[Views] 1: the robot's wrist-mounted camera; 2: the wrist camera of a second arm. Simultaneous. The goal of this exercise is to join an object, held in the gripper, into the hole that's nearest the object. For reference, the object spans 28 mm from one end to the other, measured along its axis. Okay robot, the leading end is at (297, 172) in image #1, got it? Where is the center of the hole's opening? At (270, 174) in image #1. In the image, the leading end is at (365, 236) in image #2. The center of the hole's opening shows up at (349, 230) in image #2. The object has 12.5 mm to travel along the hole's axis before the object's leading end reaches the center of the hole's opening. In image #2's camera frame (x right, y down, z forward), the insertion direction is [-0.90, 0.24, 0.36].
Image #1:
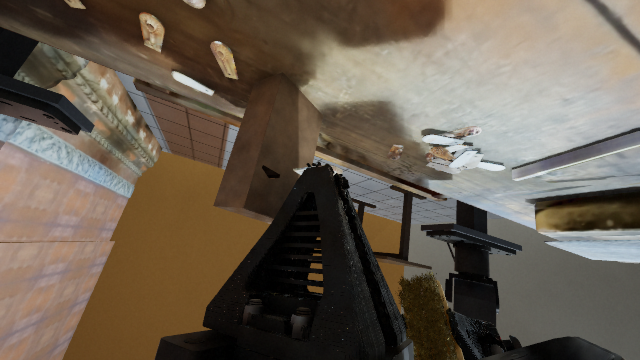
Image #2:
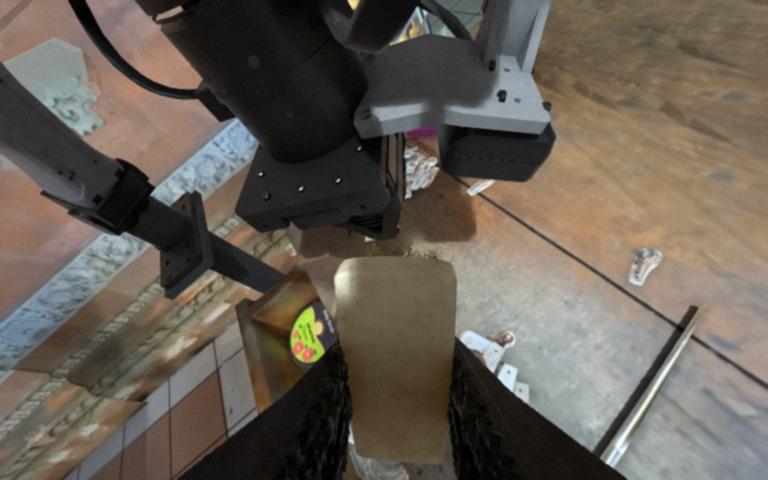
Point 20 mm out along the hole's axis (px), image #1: (298, 172)
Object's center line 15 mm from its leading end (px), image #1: (319, 171)
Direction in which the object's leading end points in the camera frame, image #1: [-0.83, 0.02, 0.56]
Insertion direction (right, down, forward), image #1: [-0.83, 0.02, 0.56]
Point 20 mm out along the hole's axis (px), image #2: (371, 223)
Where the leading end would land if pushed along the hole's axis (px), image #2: (351, 240)
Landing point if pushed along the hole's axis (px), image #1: (281, 173)
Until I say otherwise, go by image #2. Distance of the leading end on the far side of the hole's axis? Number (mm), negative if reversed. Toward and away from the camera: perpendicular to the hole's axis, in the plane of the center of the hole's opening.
-1.8
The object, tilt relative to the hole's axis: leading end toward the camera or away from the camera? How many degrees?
Away, 0.3°
